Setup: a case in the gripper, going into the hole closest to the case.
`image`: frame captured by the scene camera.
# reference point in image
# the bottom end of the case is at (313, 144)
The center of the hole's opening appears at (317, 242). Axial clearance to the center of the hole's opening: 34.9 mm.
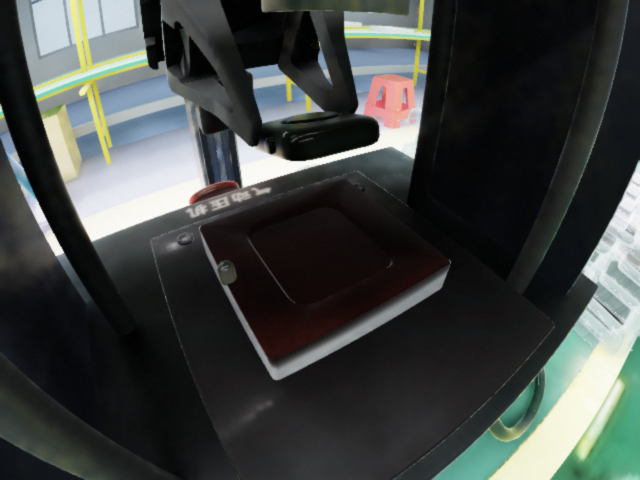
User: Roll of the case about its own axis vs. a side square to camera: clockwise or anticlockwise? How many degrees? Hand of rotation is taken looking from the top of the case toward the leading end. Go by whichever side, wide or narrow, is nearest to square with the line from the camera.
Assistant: 28° anticlockwise
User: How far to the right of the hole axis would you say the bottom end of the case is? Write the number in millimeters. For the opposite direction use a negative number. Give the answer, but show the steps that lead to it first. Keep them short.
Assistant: Leading end at (313, 144), hole at (317, 242)
Gap along the axis ≈ 34.9 mm
Pushed straight in, it lands at (314, 217)
Its miss has a component of 3.4 px to the left
Scale that way ≈ 2.37 px/mm
Offset = 3.4 / 2.37 = 1.4 mm
So: -1.4
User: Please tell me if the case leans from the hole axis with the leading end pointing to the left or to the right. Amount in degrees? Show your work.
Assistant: Leading end at (313, 144)
10 mm back along its center line: (310, 119)
If it were straight, that would be at (313, 120)
The difference has a component of 3.2 px to the left
At about 2.68 px/mm, that's 3.2 / 2.68 = 1.2 mm
Its top leans asin(1.2 / 10) = 7° that way, so its leading end points to the right
So: 7° right
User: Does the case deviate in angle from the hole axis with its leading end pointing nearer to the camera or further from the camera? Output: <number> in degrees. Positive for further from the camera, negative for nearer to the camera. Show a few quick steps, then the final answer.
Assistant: Leading end at (313, 144)
10 mm back along its center line: (310, 119)
If it were straight, that would be at (313, 120)
The difference has a component of 1.7 px further from the camera
At about 0.87 px/mm, that's 1.7 / 0.87 = 2.0 mm
Its top leans asin(2.0 / 10) = 12° that way, so its leading end points nearer to the camera
So: -12
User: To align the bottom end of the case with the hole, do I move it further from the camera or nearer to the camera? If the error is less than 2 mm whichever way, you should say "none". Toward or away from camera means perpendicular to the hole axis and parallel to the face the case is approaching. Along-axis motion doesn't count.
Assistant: nearer
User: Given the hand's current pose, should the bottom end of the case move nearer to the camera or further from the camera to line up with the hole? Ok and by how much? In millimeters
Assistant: 17.3 mm nearer
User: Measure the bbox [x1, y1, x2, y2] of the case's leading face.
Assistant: [248, 130, 389, 166]
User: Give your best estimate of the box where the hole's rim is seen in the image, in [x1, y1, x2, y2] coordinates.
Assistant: [239, 196, 404, 311]
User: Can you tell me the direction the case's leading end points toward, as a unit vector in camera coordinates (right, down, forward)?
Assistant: [0.12, 0.87, 0.48]
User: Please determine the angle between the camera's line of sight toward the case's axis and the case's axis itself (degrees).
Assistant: 78
